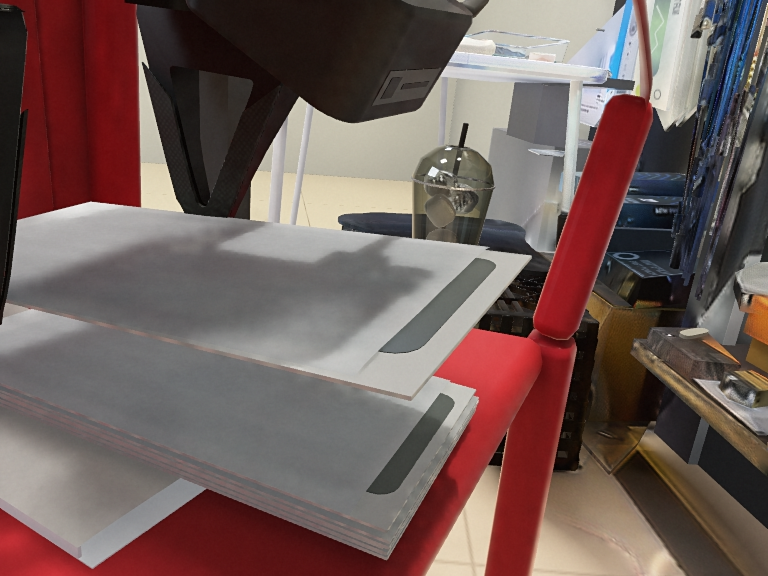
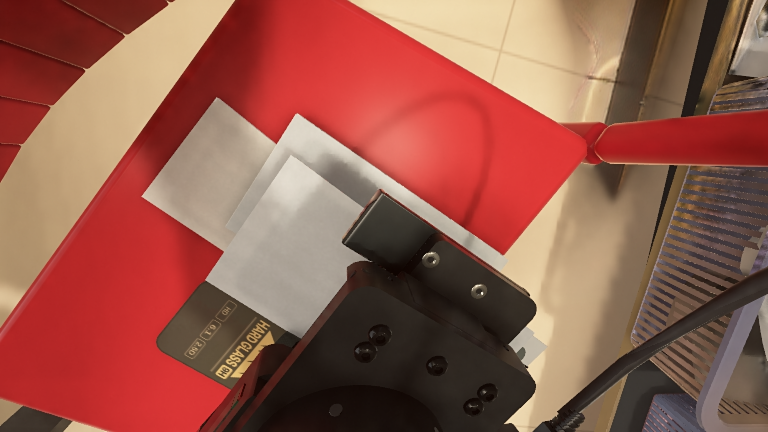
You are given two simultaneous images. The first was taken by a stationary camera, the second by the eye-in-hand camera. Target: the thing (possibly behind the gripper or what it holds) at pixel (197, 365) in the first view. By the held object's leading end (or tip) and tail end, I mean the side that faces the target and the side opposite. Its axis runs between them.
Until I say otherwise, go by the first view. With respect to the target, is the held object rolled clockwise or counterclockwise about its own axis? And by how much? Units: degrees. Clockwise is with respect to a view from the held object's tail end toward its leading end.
Clockwise, 3°

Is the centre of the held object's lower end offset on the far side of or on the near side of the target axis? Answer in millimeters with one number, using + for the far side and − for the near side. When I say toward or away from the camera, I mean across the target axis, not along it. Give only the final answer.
-26

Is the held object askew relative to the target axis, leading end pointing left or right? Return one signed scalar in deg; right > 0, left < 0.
7

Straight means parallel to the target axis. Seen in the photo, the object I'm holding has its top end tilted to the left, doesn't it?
Yes

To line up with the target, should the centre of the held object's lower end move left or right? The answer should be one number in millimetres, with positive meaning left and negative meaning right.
-3
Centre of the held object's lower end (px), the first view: (188, 262)
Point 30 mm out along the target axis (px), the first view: (197, 284)
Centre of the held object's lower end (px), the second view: (384, 313)
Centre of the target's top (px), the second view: (375, 244)
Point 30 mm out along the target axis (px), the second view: (381, 260)
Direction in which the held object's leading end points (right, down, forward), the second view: [-0.02, -0.26, 0.97]
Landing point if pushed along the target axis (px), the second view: (375, 279)
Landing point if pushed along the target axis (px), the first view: (188, 402)

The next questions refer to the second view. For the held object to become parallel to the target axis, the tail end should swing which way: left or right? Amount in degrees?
Right, 7°

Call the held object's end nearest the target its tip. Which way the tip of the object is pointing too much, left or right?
It points too much to the right.
